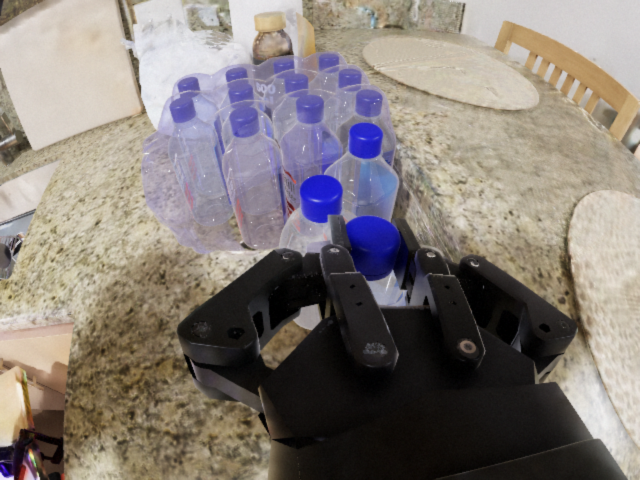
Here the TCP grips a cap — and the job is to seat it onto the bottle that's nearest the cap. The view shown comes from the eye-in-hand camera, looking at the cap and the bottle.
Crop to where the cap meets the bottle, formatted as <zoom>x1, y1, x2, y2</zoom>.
<zoom>270, 190, 440, 360</zoom>
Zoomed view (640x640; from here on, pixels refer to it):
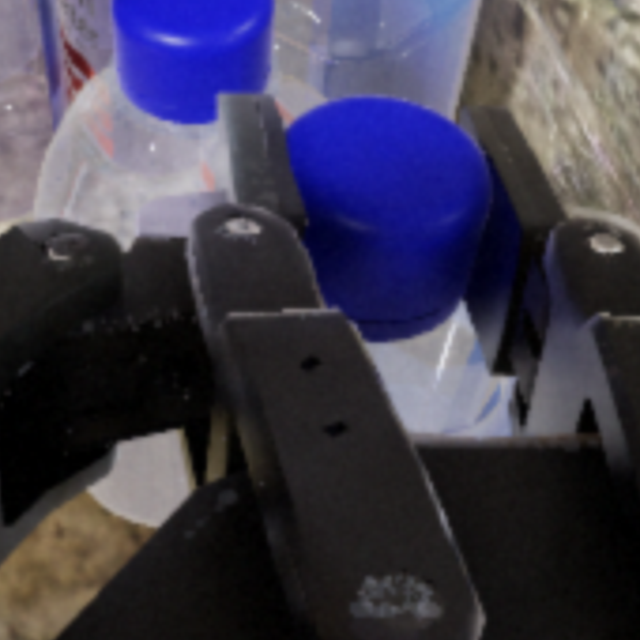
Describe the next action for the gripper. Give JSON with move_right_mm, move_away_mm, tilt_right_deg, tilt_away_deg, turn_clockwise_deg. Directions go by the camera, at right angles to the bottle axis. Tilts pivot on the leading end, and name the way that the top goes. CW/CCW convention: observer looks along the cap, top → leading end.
{"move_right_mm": 12.5, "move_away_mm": 0.5, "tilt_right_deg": 0, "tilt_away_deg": -10, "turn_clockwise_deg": 0}
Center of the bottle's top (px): (444, 308)
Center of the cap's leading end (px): (364, 264)
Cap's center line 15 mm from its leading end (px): (381, 184)
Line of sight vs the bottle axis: 34 deg
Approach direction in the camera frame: [0.01, 0.62, 0.78]
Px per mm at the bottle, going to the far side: 5.8
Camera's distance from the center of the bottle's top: 17.2 cm
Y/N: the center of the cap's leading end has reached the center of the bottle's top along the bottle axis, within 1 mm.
No
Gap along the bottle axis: 6 mm
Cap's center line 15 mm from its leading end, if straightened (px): (377, 198)
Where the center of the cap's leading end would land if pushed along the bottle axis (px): (359, 289)
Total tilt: 10 deg
